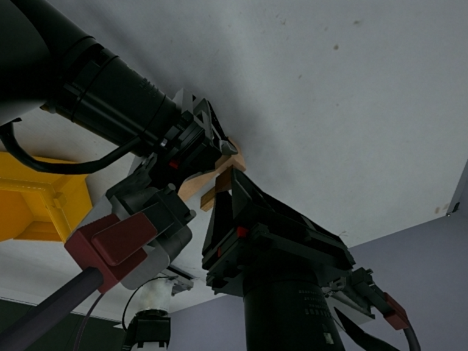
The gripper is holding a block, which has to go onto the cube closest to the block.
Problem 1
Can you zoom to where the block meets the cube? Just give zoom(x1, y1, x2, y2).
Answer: zoom(190, 120, 290, 220)
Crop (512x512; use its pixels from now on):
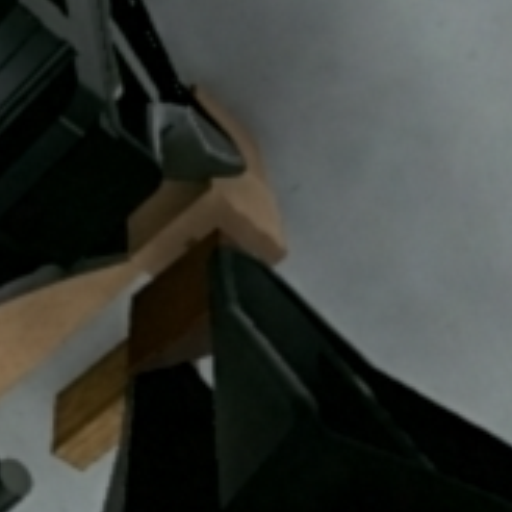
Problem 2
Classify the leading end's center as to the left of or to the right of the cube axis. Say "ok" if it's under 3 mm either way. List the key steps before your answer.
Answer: Leading end at [212, 293], cube at [210, 258]
Gap along the axis ≈ 14.8 mm
Pushed straight on, it lands at [207, 258]
Its miss has a component of 2.9 px to the left
Scale that way ≈ 3.9 px/mm
Offset = 2.9 / 3.9 = 0.7 mm
=> ok
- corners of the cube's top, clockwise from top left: [126, 261], [212, 187], [292, 255], [208, 321]
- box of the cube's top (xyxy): [126, 187, 292, 321]
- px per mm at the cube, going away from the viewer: 3.1
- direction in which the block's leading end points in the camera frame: [-0.05, -0.61, 0.79]
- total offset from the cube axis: 0.8 mm
